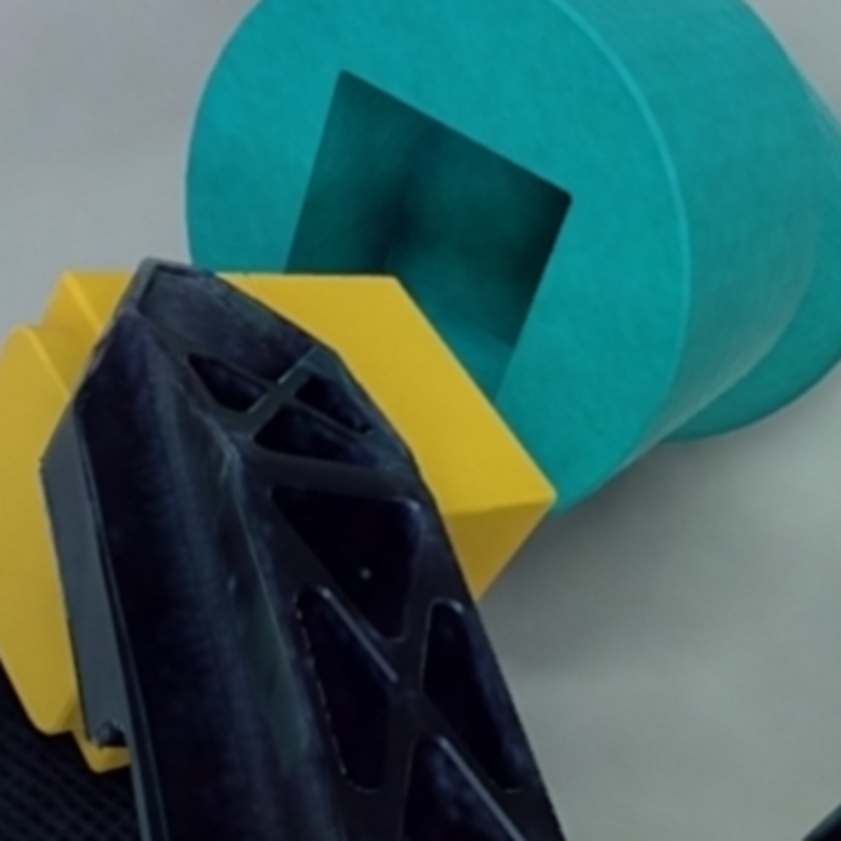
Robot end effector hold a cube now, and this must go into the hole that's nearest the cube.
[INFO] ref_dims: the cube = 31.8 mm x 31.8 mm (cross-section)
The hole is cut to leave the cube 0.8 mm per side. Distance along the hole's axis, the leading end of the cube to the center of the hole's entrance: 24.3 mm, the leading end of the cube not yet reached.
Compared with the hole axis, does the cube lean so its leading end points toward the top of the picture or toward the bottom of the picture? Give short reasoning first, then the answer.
Leading end at x=400, y=484
30 mm back along its center line: x=159, y=516
If it were straight, that would be at x=218, y=593
The difference has a component of 93.0 px toward the top of the picture
At about 11.02 px/mm, that's 93.0 / 11.02 = 8.4 mm
Its rear end leans asin(8.4 / 30) = 16° that way, so its leading end points toward the bottom of the picture
So: down
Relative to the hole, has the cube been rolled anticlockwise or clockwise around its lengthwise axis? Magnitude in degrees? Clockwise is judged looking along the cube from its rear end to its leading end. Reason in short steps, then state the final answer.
Across its leading end, its midline runs from x=327, y=380 to x=478, y=598
Matched to the hole, that would run from x=316, y=404 to x=493, y=574
So it's rolled about 13° clockwise
So: clockwise, 13 degrees
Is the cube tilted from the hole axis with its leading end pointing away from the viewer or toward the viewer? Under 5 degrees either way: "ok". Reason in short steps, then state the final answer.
If it were straight, the cube would be seen about 39° from end-on
It's seen about 47° from end-on
Its rear end leans 47 - 39 = 8° away from the viewer, so its leading end points toward the viewer
So: toward
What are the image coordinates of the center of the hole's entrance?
x=412, y=256
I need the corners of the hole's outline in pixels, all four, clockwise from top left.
x=340, y=66, x=574, y=195, x=480, y=438, x=273, y=309
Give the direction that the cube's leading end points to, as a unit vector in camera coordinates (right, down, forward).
[0.67, -0.10, 0.74]
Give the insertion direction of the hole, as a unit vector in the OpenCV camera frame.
[0.47, -0.33, 0.82]
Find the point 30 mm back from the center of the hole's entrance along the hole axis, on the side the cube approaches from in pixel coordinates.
x=256, y=312
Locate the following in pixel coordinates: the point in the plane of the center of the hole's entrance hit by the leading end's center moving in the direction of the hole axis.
x=508, y=419
